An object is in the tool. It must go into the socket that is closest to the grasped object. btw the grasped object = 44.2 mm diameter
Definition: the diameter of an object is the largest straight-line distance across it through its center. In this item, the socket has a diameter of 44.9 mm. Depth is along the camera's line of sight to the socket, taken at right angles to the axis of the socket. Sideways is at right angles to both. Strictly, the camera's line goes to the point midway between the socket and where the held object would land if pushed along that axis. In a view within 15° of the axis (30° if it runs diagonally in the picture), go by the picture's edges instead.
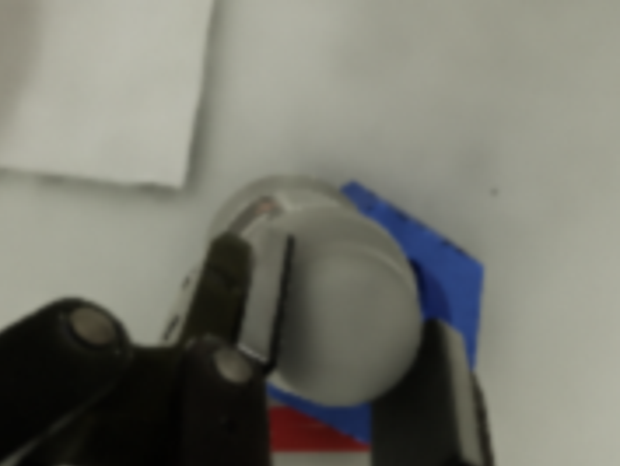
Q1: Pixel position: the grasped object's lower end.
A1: (287, 258)
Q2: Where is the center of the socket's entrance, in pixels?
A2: (373, 330)
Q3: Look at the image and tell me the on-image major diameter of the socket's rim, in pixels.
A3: 162 px
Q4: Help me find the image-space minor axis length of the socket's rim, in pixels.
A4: 147 px
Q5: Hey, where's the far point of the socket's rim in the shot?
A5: (406, 393)
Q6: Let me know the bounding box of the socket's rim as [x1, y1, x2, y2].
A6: [292, 251, 451, 403]
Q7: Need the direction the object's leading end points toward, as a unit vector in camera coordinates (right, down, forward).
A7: [-0.20, -0.19, 0.96]
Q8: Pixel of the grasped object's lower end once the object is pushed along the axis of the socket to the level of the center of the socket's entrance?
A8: (285, 254)
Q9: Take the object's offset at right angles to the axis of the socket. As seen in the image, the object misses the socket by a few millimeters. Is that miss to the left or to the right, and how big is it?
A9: To the left, 11 mm
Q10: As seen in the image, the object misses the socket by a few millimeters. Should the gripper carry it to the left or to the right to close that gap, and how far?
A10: To the right, 11 mm
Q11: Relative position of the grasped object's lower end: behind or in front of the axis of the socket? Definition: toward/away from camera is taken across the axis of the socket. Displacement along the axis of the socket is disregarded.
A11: in front
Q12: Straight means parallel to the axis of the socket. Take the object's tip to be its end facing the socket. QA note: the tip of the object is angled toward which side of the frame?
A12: Left
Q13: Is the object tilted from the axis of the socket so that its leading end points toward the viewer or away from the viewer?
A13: away
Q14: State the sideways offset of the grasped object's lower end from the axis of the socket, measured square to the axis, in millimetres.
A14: 33 mm
